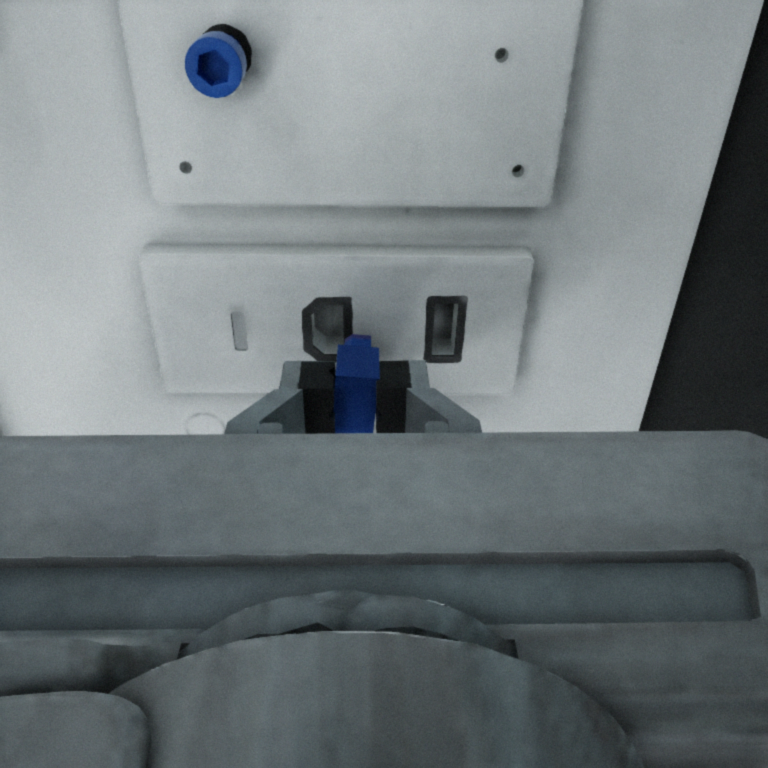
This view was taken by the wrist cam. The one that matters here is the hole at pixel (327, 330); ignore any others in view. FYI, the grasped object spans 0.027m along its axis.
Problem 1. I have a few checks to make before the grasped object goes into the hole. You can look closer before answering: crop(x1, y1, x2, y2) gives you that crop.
crop(260, 280, 430, 450)
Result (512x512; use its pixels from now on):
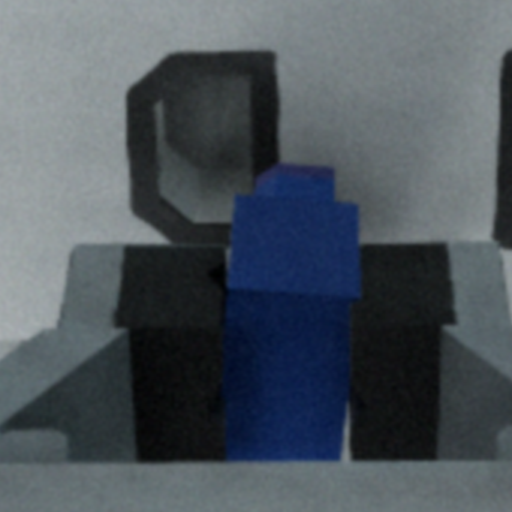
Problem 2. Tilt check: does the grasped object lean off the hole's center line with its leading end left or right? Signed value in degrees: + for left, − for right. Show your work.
Leading end at (289, 234)
20 mm back along its center line: (286, 345)
If it were straight, that would be at (287, 348)
The difference has a component of 1.1 px left
At about 10.44 px/mm, that's 1.1 / 10.44 = 0.1 mm
Its back end leans asin(0.1 / 20) = 0° that way
Final answer: 0
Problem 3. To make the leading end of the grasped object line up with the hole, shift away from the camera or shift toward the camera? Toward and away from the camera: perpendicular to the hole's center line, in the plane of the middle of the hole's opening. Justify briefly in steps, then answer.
Leading end at (289, 234), hole at (204, 153)
Gap along the axis ≈ 6.1 mm
Pushed straight in, it lands at (289, 202)
Its miss has a component of 44.8 px away from the camera
Scale that way ≈ 8.1 px/mm
Offset = 44.8 / 8.1 = 5.5 mm
Final answer: Toward
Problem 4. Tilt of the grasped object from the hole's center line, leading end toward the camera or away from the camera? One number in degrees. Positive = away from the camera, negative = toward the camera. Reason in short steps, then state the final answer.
If it were straight, the grasped object would be seen about 33° from end-on
It's seen about 32° from end-on
Its back end leans 33 - 32 = 1° toward the camera, so its leading end points away from the camera
Final answer: 1
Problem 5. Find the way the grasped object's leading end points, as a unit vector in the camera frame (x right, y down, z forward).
[-0.02, -0.56, 0.83]
